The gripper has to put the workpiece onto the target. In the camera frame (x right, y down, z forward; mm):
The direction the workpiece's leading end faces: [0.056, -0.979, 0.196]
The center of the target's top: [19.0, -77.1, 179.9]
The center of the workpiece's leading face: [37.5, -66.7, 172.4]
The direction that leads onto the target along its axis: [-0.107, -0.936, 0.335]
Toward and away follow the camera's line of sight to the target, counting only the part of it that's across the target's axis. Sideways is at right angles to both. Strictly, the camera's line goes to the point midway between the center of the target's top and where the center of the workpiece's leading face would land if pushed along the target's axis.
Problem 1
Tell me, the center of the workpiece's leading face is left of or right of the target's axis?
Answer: right
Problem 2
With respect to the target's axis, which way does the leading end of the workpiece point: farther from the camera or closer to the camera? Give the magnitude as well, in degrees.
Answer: closer, 6°
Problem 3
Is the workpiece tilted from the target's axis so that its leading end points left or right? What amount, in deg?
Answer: right, 11°
